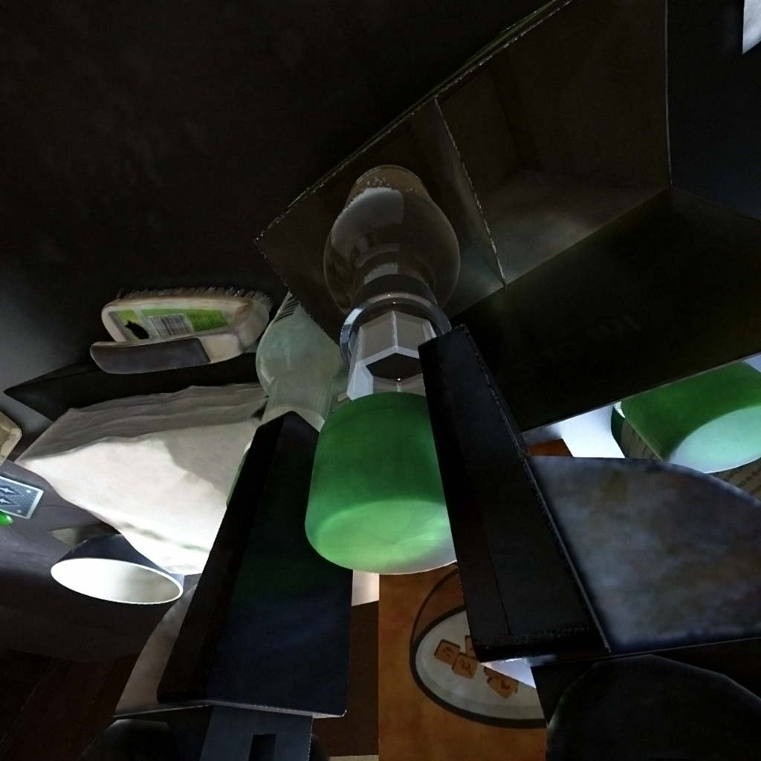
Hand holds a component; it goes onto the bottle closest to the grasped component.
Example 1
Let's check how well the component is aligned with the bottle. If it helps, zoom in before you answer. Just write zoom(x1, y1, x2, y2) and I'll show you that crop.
zoom(230, 300, 560, 630)
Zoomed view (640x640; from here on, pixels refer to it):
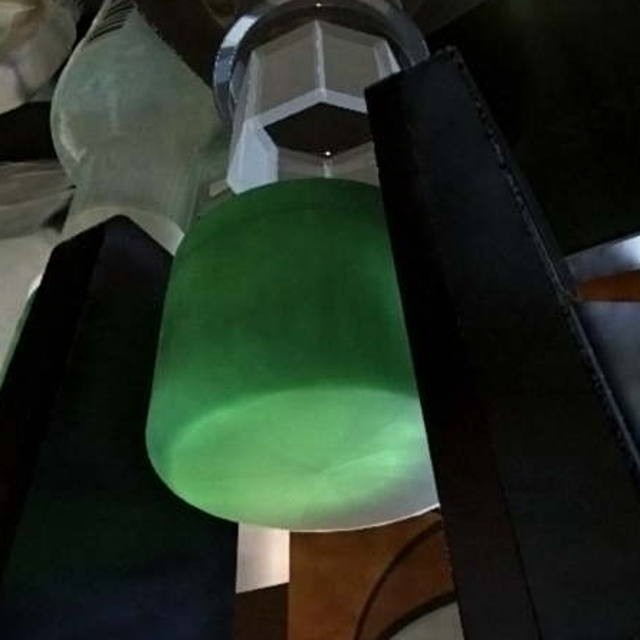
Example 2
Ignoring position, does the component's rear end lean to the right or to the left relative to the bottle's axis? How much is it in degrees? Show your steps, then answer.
Leading end at [312, 280]
10 mm back along its center line: [318, 380]
If it were straight, that would be at [316, 379]
The difference has a component of 1.6 px to the right
At about 12.58 px/mm, that's 1.6 / 12.58 = 0.1 mm
Its rear end leans asin(0.1 / 10) = 1° that way, so its leading end points to the left
Final answer: 1° right
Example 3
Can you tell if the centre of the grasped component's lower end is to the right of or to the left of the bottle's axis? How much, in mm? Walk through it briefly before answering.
Leading end at [312, 280], bottle at [327, 174]
Gap along the axis ≈ 10.6 mm
Pushed straight on, it lands at [310, 201]
Its miss has a component of 18.8 px to the left
Scale that way ≈ 9.69 px/mm
Offset = 18.8 / 9.69 = 1.9 mm
Final answer: 1.9 mm left
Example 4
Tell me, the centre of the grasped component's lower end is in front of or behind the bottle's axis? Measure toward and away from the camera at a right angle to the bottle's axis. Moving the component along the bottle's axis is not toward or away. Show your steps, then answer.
Leading end at [312, 280], bottle at [327, 174]
Gap along the axis ≈ 10.6 mm
Pushed straight on, it lands at [310, 201]
Its miss has a component of 26.3 px away from the viewer
Scale that way ≈ 7.24 px/mm
Offset = 26.3 / 7.24 = 3.6 mm
Final answer: behind
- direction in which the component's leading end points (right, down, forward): [-0.01, -0.63, 0.77]
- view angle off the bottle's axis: 41°
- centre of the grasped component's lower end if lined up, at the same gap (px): [333, 252]
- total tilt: 1°
